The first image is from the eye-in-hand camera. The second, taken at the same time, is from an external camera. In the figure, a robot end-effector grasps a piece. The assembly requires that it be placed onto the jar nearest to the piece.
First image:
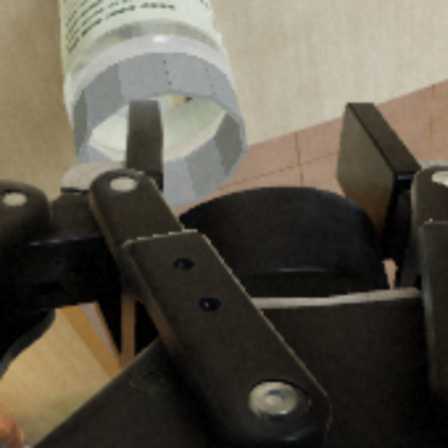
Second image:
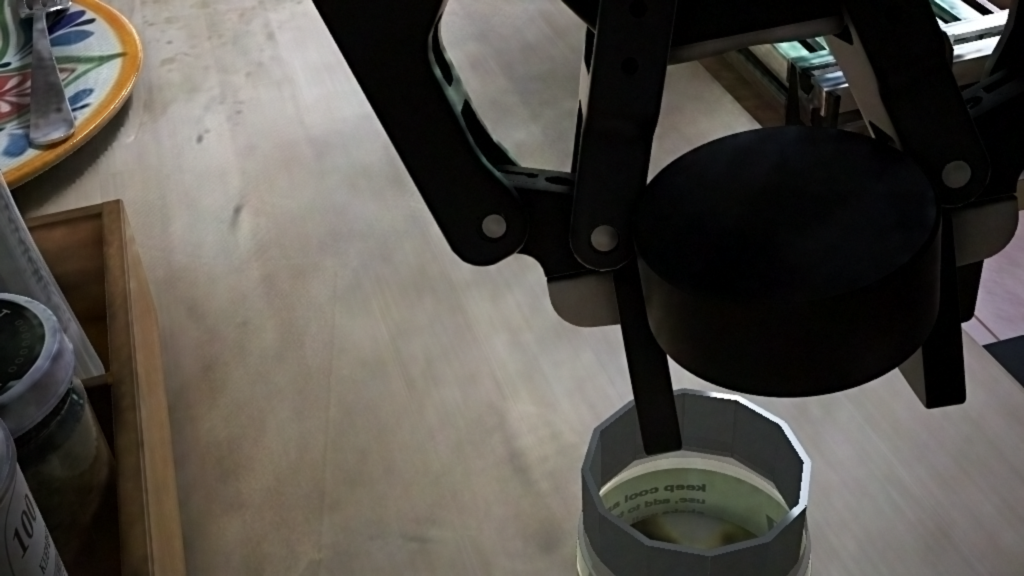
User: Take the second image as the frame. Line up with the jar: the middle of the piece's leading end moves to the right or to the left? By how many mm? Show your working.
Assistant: Leading end at x=788, y=297, jar at x=696, y=465
Gap along the axis ≈ 36.4 mm
Pushed straight on, it lands at x=772, y=447
Its miss has a component of 74.0 px to the right
Scale that way ≈ 5.38 px/mm
Offset = 74.0 / 5.38 = 13.8 mm
Answer: left, 13.8 mm
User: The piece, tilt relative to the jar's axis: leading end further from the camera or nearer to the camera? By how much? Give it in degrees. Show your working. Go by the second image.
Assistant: Leading end at x=788, y=297
20 mm back along its center line: x=782, y=205
If it were straight, that would be at x=799, y=200
The difference has a component of 4.8 px nearer to the camera
At about 3.42 px/mm, that's 4.8 / 3.42 = 1.4 mm
Its back end leans asin(1.4 / 20) = 4° that way, so its leading end points further from the camera
Answer: further, 4 deg
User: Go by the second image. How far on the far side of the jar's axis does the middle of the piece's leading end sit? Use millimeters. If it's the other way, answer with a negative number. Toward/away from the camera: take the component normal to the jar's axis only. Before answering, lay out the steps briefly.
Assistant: The second image: leading end at x=788, y=297, jar at x=696, y=465
The first image: leading end at x=263, y=256, jar at x=164, y=155
Let g be the gap along the axis, d the offset away from the second image's camera, and s the offset to the right in the second image
s ≈ 13.8 mm
In the second image it looks 29.6 mm out along the axis: 0.69 g + 0.72 d - 0.03 s = 29.6
In the first image it looks 26.4 mm out along the axis: 0.73 g - 0.62 d + 0.29 s = 26.4
Solving: g = 36.4 mm, d = 6.8 mm
Answer: +6.8
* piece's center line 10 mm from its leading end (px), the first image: x=268, y=295
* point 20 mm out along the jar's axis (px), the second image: x=700, y=386
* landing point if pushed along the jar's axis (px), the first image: x=224, y=140
